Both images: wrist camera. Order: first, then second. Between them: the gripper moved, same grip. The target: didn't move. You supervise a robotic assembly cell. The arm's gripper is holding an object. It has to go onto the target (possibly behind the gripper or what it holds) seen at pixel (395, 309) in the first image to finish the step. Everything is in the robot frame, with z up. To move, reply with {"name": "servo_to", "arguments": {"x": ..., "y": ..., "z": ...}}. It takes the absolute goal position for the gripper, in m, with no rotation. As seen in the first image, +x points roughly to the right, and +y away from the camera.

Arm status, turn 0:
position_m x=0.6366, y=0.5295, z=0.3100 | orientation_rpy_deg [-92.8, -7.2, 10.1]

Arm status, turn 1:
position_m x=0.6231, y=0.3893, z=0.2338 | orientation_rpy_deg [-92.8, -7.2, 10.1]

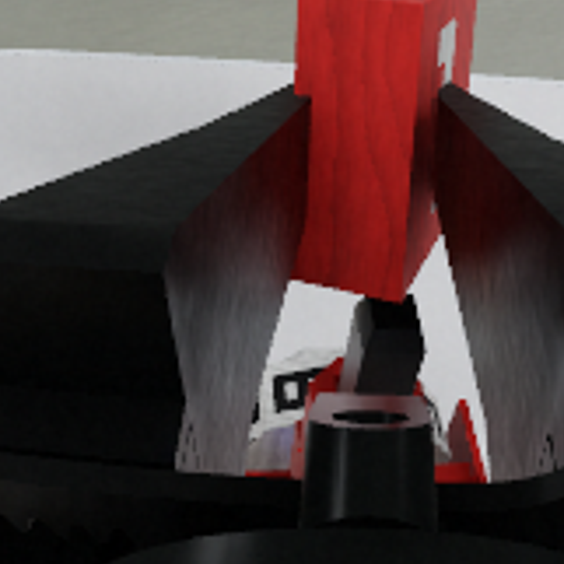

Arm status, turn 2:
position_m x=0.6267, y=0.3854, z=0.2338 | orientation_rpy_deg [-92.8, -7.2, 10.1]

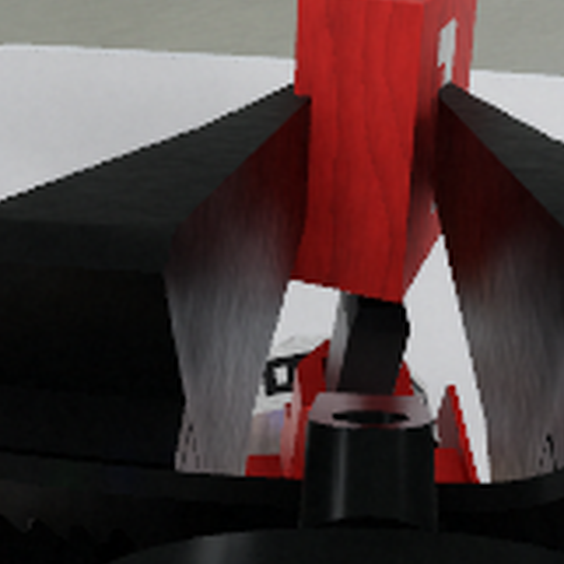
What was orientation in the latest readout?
[-92.8, -7.2, 10.1]
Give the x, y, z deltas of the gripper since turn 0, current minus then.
x=-0.0099, y=-0.1441, z=-0.0762
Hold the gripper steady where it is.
{"name": "servo_to", "arguments": {"x": 0.6267, "y": 0.3854, "z": 0.2338}}
